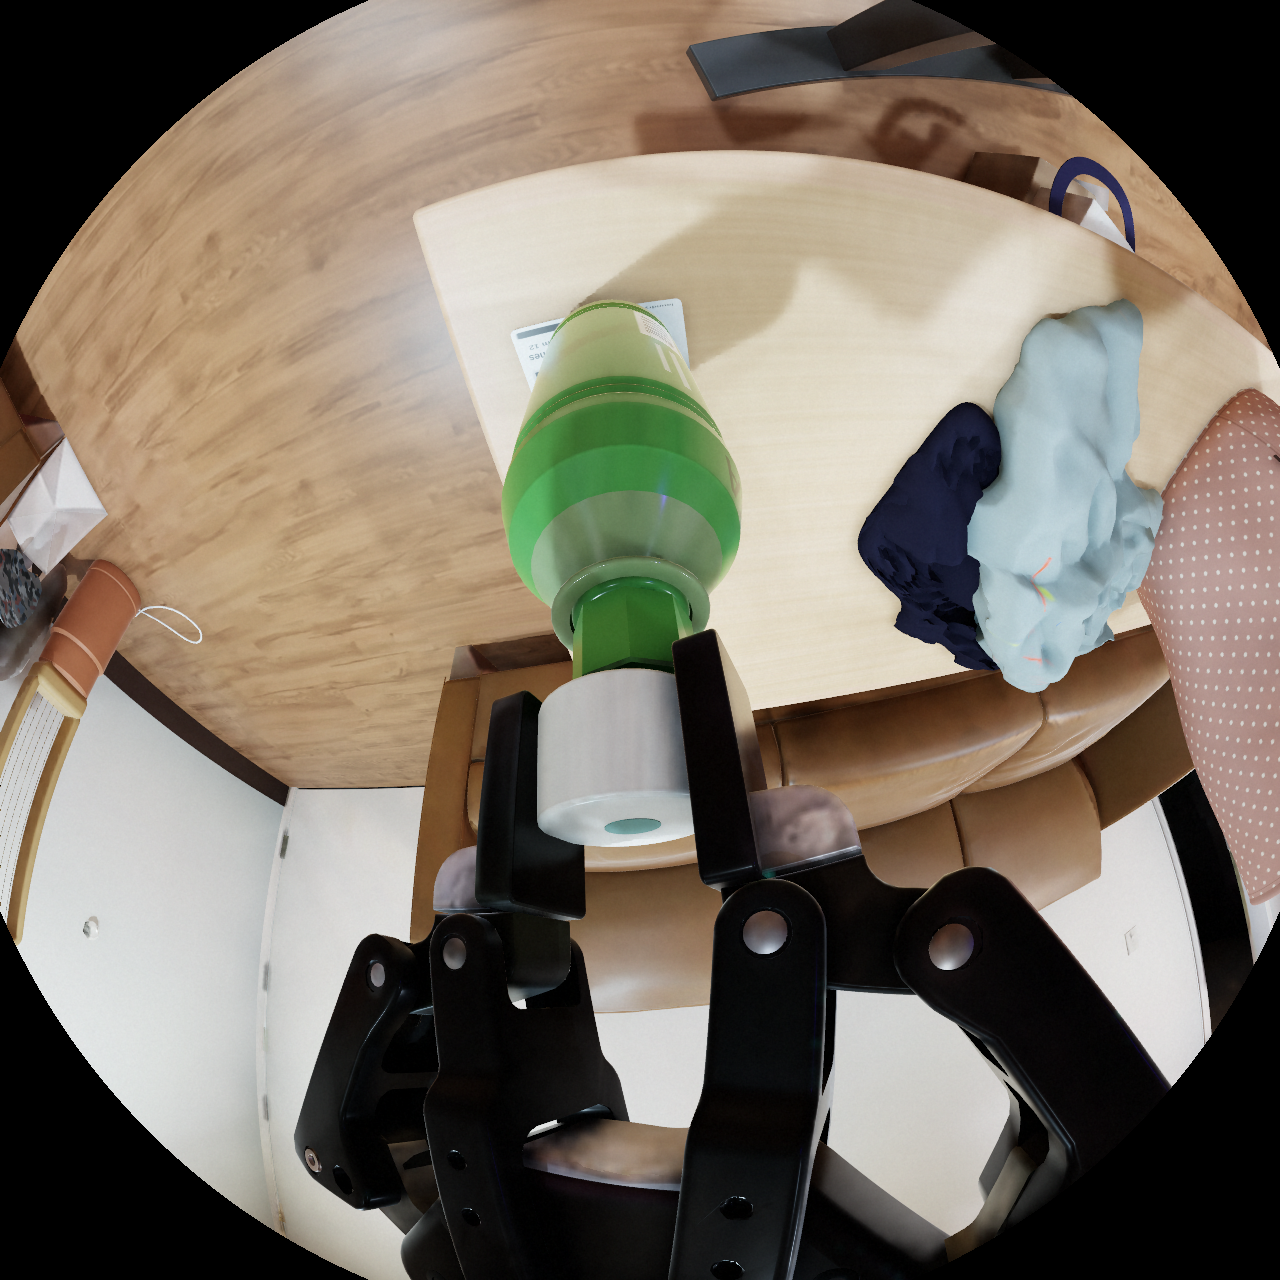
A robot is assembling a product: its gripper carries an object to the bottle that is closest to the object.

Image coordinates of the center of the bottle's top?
(637, 695)

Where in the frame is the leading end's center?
(623, 714)

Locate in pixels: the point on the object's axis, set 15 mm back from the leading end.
(630, 793)

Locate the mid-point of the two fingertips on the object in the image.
(620, 694)

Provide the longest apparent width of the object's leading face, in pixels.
168

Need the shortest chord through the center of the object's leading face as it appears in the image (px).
83

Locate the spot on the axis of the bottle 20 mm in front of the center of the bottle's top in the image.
(645, 796)

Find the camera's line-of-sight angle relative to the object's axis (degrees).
61

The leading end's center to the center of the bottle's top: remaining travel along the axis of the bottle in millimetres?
5.0 mm

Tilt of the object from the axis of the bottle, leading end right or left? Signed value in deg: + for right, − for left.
-1

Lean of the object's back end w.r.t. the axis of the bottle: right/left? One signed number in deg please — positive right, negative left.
+1

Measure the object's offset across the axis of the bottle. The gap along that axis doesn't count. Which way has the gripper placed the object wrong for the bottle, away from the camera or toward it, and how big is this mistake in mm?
Toward the camera, 2.2 mm.

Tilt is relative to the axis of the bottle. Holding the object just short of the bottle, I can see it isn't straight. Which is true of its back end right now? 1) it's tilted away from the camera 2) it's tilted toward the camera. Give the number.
1

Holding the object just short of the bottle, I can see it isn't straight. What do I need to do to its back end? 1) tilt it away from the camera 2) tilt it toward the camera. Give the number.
2
